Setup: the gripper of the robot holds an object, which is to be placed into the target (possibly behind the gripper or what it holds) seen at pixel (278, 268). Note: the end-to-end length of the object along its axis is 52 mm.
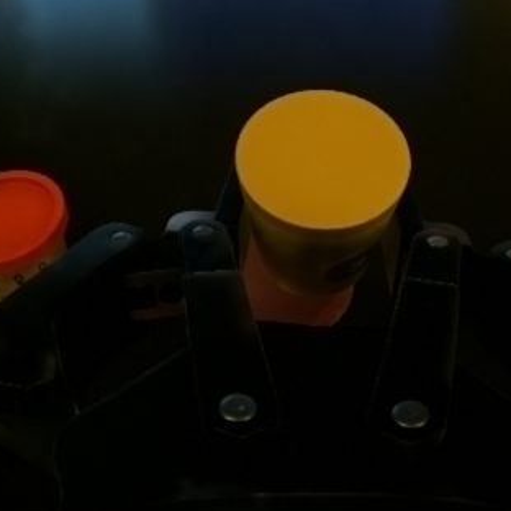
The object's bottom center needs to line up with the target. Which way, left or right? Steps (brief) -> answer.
Bottom at (314,247), target at (278,268)
Gap along the axis ≈ 13.7 mm
Pushed straight in, it lands at (312,273)
Its miss has a component of 34.1 px right
Scale that way ≈ 2.84 px/mm
Offset = 34.1 / 2.84 = 12.0 mm
So: left
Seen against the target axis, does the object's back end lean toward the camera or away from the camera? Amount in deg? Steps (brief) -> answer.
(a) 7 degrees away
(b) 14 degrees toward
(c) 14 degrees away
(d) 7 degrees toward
Bottom at (314,247)
50 mm back along its center line: (323,157)
If it were straight, that would be at (322,125)
The difference has a component of 27.2 px toward the camera
At about 2.19 px/mm, that's 27.2 / 2.19 = 12.4 mm
Its back end leans asin(12.4 / 50) = 14° that way, so its bottom points away from the camera
So: b
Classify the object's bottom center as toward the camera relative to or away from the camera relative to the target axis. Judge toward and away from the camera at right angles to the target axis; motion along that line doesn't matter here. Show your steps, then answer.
Bottom at (314,247), target at (278,268)
Gap along the axis ≈ 13.7 mm
Pushed straight in, it lands at (312,273)
Its miss has a component of 3.2 px toward the camera
Scale that way ≈ 2.14 px/mm
Offset = 3.2 / 2.14 = 1.5 mm
So: toward
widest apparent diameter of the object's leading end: 112 px
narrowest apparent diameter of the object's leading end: 97 px
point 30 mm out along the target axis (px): (278,208)
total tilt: 14 degrees
